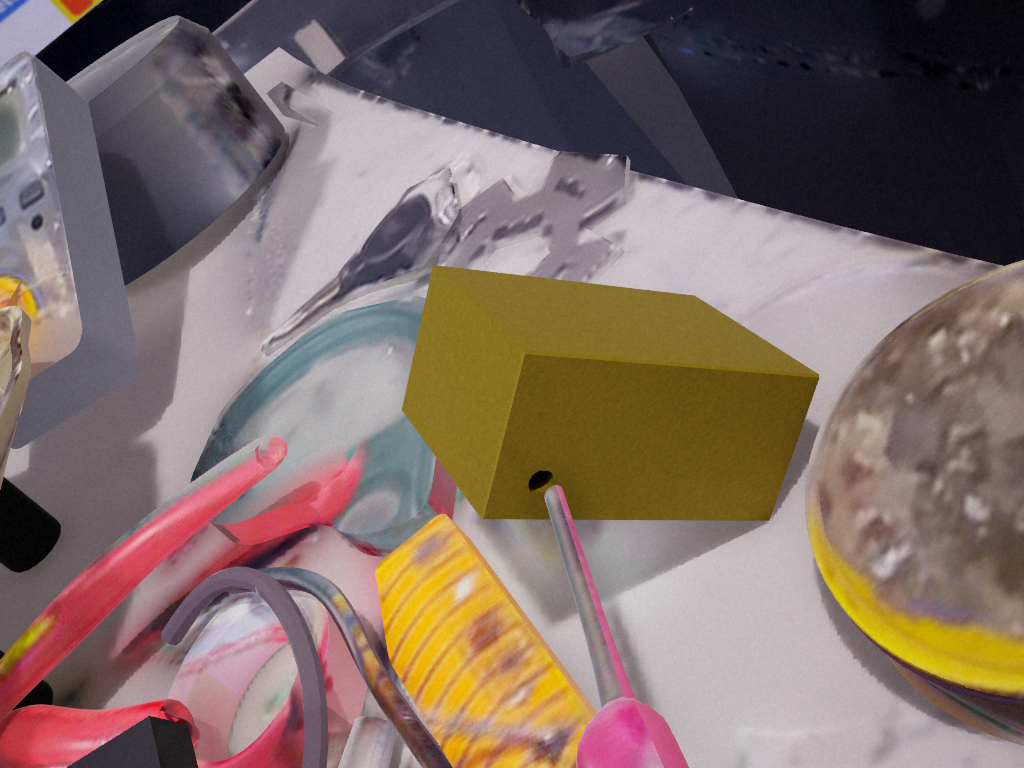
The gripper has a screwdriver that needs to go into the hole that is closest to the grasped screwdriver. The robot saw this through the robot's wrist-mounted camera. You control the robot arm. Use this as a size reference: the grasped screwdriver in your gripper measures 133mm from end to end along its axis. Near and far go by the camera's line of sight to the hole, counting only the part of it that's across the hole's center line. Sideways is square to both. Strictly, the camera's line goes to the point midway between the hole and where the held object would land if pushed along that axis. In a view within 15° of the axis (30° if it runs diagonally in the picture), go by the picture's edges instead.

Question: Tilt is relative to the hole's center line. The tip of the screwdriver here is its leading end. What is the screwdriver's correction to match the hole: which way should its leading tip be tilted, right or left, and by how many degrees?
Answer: Left, 13 degrees

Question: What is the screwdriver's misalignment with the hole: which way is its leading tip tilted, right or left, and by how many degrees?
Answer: Right, 13 degrees

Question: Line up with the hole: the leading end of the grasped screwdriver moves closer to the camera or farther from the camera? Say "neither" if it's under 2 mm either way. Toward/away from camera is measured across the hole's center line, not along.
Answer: neither

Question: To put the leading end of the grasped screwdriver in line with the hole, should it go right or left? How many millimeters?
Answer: left, 0.4 mm
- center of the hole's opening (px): x=540, y=481
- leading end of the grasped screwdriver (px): x=553, y=493
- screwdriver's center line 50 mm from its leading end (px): x=623, y=689
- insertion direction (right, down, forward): [-0.39, -0.40, 0.83]
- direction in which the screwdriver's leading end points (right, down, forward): [-0.18, -0.49, 0.85]
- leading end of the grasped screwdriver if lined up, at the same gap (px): x=552, y=494
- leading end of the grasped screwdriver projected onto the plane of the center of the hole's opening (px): x=542, y=480
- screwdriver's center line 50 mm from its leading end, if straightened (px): x=695, y=655
